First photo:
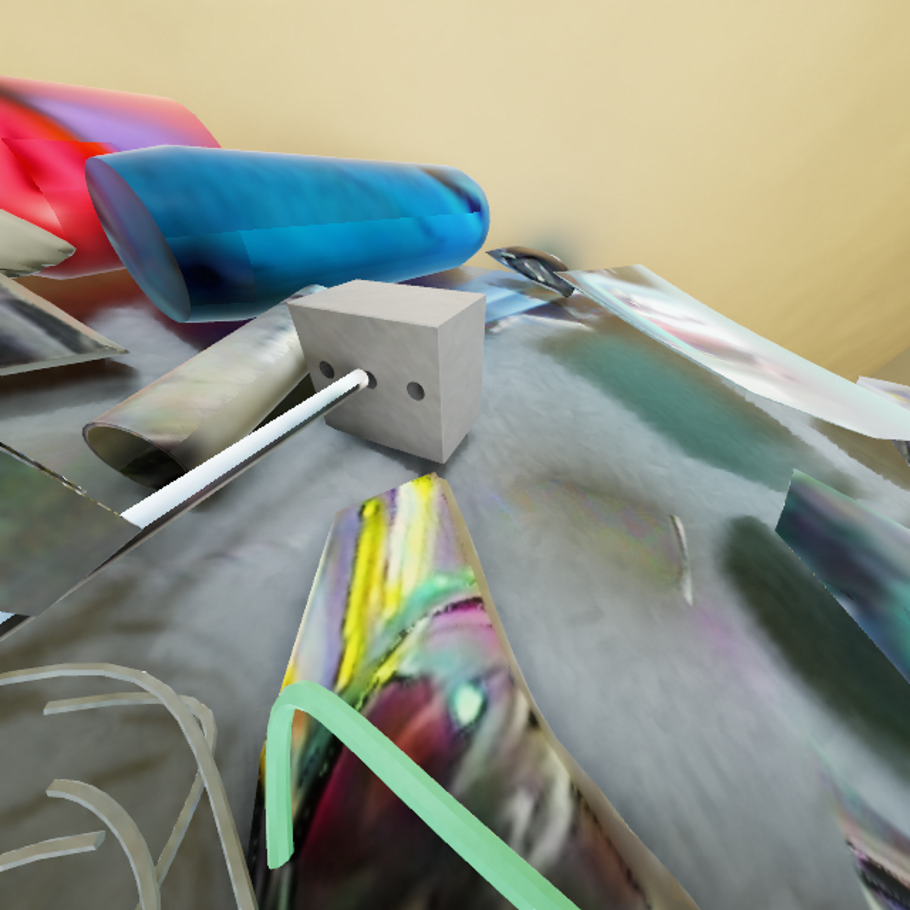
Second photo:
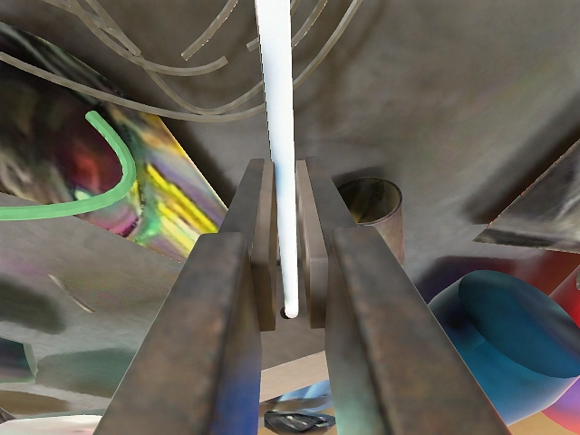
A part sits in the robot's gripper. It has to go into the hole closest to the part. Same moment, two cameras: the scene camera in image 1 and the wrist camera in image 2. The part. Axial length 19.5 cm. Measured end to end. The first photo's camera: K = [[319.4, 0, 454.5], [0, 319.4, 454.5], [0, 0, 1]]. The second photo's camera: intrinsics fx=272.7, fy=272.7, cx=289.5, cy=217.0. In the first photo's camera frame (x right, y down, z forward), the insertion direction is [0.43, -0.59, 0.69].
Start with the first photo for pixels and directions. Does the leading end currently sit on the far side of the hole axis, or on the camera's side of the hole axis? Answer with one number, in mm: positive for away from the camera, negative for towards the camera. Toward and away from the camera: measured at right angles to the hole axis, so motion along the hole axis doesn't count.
1
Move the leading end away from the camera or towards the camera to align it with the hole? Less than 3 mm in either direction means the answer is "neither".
neither
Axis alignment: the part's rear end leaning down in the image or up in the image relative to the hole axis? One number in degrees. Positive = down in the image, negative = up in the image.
-0.2
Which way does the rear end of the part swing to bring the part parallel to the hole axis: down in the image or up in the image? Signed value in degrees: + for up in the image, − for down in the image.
-0.2
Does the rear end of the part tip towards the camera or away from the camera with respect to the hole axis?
Towards
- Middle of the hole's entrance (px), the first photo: (368, 380)
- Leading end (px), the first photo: (362, 377)
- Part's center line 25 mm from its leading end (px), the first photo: (321, 403)
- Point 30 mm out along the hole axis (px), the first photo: (318, 414)
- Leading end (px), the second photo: (291, 312)
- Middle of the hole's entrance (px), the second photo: (287, 312)
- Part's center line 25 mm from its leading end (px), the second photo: (290, 289)
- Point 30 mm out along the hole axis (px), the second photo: (286, 282)
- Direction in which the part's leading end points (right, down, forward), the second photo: [0.04, 0.73, 0.68]
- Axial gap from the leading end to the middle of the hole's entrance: 1 mm
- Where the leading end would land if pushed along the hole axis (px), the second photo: (291, 313)
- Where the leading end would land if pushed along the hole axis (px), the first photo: (363, 376)
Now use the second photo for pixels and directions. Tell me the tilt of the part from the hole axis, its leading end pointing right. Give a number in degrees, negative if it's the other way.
1.3
